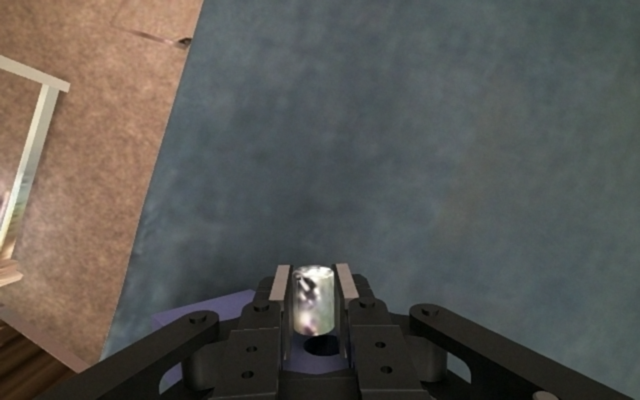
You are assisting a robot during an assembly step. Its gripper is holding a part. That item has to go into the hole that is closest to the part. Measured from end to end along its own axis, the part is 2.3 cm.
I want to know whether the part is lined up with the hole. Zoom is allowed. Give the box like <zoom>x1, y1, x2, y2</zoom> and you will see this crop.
<zoom>240, 240, 360, 360</zoom>
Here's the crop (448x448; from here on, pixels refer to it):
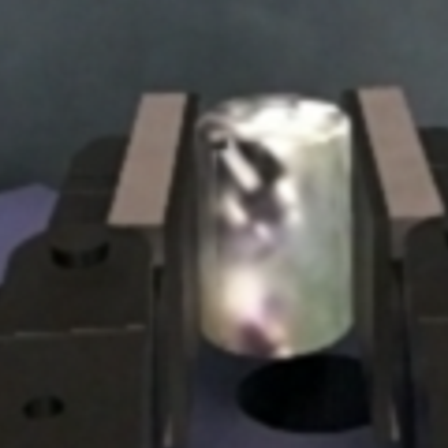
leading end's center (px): [276, 319]
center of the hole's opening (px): [319, 391]
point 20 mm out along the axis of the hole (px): [317, 215]
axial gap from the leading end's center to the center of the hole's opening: 8.3 mm
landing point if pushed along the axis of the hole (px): [277, 392]
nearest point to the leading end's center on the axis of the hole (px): [318, 319]
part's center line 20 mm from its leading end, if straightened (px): [274, 141]

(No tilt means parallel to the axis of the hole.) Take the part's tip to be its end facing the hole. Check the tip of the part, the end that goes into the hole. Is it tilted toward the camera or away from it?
Away from it

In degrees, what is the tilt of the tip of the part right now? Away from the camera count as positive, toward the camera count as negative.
+3°

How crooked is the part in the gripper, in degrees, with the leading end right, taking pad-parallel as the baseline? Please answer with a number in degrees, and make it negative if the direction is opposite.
0

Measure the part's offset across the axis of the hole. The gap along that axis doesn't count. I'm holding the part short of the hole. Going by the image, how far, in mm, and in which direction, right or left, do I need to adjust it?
4.6 mm, right
